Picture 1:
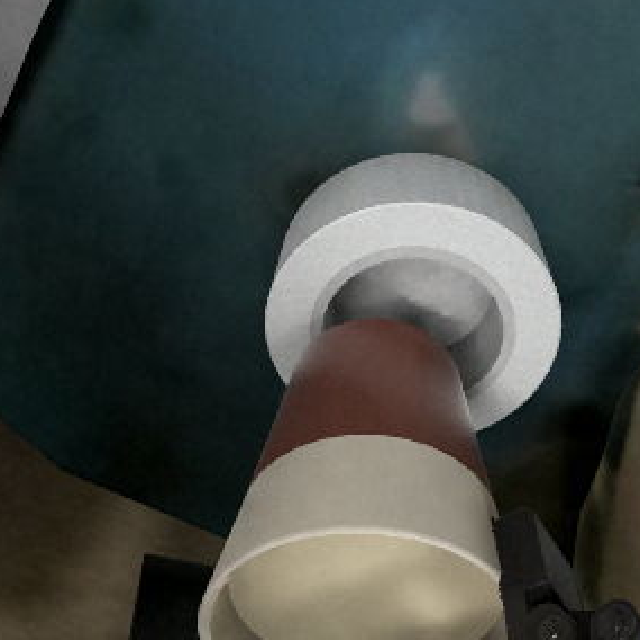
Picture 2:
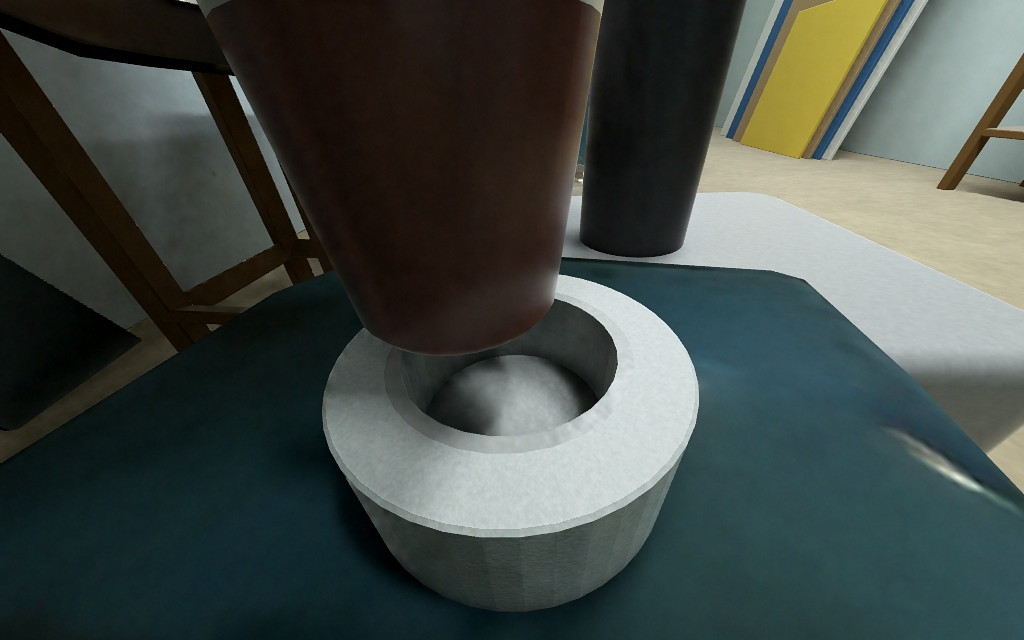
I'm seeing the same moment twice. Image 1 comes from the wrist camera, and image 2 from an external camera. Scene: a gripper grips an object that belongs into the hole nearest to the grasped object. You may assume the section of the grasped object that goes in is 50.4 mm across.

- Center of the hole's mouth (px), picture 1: [412, 335]
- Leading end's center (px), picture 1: [376, 380]
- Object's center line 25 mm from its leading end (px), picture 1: [373, 446]
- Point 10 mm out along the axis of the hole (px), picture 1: [413, 358]
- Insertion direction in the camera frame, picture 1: [0.02, -0.48, 0.87]
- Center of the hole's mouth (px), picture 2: [508, 346]
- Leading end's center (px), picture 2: [461, 300]
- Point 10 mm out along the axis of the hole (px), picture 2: [505, 312]
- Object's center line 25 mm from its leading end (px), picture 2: [445, 195]
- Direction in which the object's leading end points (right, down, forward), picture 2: [0.04, 0.83, 0.56]
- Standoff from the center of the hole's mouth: 9.6 mm
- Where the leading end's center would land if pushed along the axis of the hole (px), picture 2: [466, 331]
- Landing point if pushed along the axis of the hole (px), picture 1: [377, 358]

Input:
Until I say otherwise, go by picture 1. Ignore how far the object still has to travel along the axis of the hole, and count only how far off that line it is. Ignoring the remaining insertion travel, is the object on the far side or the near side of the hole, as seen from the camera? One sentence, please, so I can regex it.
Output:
It is on the far side.

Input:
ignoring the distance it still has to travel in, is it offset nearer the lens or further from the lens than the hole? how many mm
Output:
further from the lens, 8.2 mm

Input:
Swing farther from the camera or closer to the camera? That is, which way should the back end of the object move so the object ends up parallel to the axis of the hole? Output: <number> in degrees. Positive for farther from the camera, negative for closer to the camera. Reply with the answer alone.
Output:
0.7

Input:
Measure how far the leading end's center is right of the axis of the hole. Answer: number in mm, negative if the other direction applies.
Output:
-10.0

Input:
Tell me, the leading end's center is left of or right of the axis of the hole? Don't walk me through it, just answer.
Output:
Left

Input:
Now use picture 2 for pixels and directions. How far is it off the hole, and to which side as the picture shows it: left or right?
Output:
10.2 mm to the left

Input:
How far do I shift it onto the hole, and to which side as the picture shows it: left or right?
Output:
10.2 mm to the right
